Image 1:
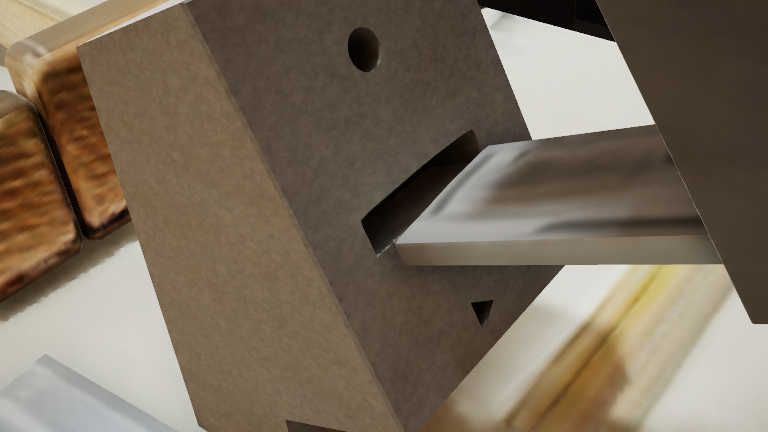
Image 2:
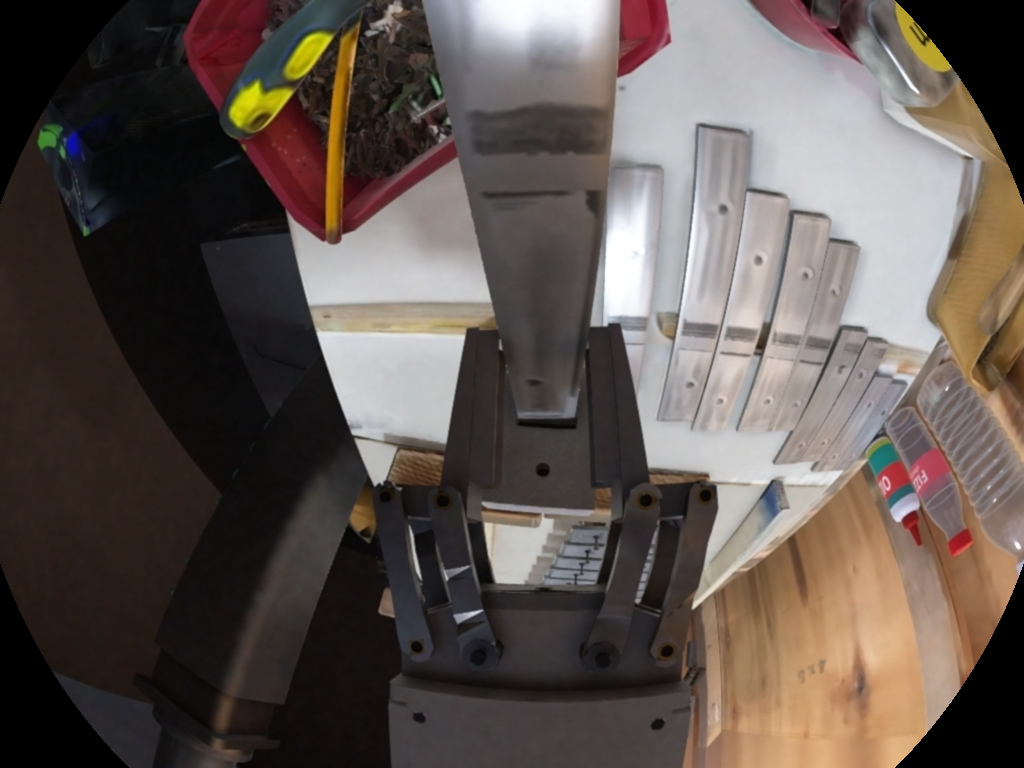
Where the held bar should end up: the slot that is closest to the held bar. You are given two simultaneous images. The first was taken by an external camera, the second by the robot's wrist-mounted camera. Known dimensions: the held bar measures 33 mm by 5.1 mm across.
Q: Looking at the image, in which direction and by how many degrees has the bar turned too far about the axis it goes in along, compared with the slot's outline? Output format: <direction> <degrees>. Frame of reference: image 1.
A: counterclockwise 5
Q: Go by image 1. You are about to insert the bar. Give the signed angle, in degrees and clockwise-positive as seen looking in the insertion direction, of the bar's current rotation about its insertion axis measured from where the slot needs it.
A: -5°
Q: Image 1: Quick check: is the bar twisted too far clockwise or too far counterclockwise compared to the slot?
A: counterclockwise
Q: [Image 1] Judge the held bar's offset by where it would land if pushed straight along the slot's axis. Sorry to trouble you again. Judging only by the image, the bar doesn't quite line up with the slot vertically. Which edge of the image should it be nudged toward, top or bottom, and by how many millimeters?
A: Top, 2.9 mm
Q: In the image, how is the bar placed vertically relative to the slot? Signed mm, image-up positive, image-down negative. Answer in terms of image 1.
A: -2.9 mm
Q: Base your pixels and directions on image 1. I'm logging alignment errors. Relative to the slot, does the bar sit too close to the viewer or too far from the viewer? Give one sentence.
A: It sits too far from the viewer.
